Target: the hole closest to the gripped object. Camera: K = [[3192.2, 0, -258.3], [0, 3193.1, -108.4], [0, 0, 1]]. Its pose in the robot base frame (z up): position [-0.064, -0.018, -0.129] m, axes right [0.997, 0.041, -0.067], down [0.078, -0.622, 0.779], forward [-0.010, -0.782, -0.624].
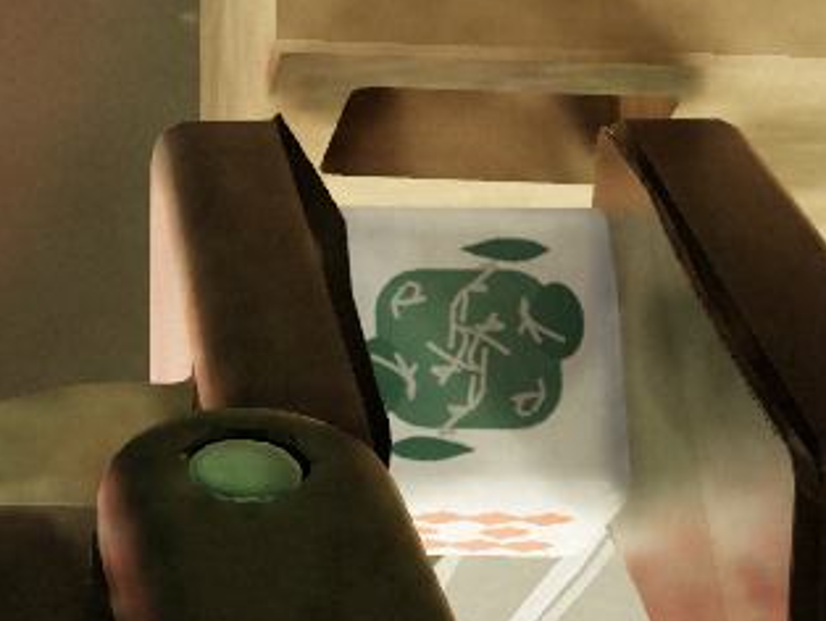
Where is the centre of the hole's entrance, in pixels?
(491, 138)
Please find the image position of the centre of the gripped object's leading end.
(442, 241)
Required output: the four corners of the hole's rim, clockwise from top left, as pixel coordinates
(353, 85), (685, 97), (618, 186), (315, 175)
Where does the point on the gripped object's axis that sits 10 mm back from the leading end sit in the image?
(452, 422)
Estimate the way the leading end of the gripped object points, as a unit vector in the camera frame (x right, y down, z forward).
[0.03, -0.93, 0.37]
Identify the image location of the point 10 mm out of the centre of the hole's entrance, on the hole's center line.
(496, 313)
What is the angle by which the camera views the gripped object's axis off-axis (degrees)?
75
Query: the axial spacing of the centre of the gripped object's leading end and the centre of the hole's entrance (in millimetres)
7
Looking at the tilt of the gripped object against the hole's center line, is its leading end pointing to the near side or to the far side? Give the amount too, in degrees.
1° to the far side
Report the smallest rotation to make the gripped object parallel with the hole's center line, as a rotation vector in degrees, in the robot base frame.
[1, -1, 0]
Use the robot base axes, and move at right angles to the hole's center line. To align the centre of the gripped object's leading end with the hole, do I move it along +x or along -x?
+x
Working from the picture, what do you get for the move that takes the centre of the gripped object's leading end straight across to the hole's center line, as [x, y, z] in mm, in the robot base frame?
[3.3, -1.7, -0.6]
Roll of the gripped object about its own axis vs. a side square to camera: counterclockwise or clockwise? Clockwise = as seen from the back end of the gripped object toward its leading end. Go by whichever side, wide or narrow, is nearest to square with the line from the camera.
clockwise
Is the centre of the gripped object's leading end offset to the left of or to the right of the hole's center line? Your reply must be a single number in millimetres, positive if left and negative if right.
+3
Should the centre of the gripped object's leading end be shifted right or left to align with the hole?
right
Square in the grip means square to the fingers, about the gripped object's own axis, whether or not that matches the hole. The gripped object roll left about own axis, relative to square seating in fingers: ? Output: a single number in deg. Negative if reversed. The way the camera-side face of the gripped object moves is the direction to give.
+4
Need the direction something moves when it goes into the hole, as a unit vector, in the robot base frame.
[-0.02, 0.31, -0.95]
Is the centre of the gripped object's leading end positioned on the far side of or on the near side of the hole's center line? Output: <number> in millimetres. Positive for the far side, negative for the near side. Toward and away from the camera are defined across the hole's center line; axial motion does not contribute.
-3
